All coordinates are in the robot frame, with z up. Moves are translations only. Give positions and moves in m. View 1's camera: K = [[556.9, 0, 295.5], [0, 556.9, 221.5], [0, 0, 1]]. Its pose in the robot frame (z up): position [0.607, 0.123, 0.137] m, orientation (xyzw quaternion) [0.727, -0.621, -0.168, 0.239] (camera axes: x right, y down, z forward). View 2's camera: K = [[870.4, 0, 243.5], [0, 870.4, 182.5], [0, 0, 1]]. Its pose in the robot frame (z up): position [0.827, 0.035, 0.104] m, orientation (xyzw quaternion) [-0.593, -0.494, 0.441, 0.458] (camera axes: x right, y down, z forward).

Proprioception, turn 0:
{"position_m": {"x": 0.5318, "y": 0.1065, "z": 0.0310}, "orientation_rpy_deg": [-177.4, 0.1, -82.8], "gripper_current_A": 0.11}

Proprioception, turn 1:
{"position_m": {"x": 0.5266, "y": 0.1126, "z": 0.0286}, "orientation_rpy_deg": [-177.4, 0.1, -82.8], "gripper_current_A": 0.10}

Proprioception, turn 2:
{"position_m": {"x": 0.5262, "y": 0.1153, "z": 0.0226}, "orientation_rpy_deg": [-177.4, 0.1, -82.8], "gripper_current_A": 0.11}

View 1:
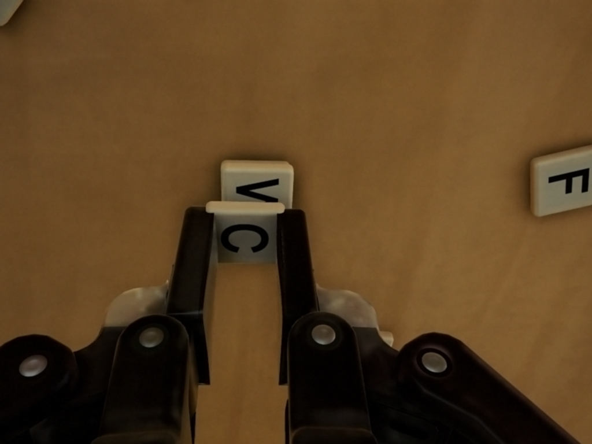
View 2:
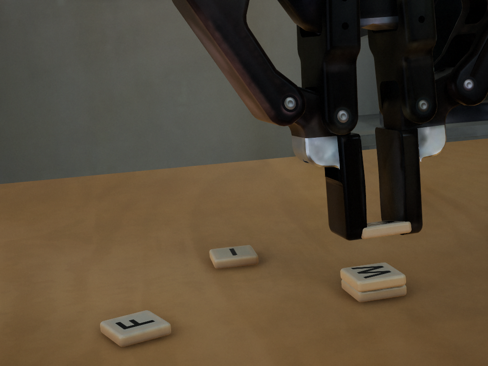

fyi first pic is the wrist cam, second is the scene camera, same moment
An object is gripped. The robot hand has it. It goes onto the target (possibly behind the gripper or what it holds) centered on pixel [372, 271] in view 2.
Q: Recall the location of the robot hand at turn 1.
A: {"x": 0.5266, "y": 0.1126, "z": 0.0286}
